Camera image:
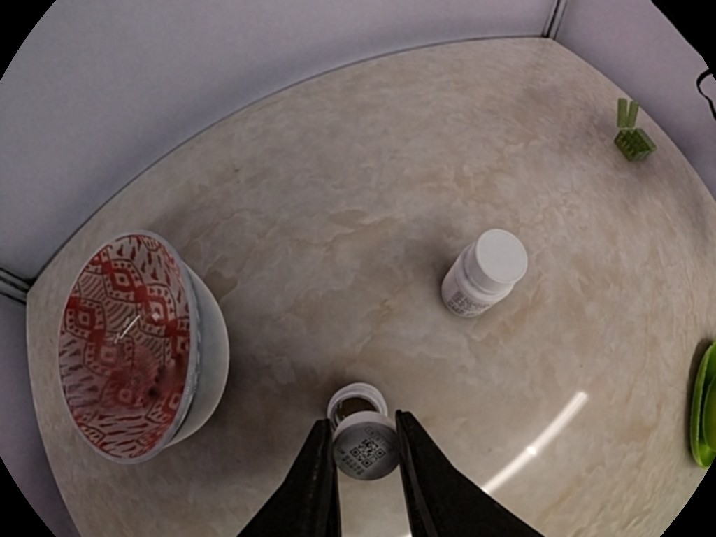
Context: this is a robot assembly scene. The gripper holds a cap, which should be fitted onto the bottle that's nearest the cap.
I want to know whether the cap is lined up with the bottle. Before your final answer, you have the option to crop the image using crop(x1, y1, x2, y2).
crop(270, 360, 420, 510)
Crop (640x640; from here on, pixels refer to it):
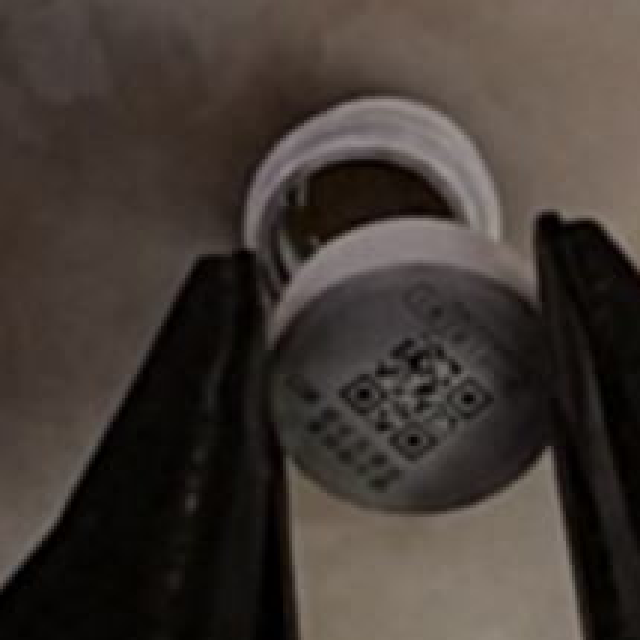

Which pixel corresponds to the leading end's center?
(413, 347)

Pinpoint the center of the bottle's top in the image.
(364, 252)

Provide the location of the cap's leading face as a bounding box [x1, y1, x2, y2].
[271, 218, 555, 465]

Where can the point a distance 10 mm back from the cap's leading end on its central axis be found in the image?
(416, 390)

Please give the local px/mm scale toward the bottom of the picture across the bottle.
9.5

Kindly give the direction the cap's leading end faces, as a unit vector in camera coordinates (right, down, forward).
[0.01, 0.22, 0.98]

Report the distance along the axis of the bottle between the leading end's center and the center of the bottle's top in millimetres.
Can't tell exactly when looking along the axis: roughly 1 to 15 mm. A side view would settle it.

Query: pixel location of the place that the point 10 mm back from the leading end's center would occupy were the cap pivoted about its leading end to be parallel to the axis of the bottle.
(411, 373)

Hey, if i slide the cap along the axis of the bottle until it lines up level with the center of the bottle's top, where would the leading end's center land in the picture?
(415, 325)

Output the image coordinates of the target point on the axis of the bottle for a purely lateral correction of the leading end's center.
(358, 267)

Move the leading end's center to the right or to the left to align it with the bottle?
Left

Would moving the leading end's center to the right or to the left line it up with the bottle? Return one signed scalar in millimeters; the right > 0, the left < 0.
-5.1

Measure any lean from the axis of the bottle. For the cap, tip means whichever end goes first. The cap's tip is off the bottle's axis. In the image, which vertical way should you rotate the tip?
Down

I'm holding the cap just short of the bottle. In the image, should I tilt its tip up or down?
Down

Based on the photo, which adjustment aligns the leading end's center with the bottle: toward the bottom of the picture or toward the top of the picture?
Up

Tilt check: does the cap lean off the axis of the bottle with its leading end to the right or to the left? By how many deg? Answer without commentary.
2 degrees left

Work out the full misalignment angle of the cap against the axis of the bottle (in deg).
9
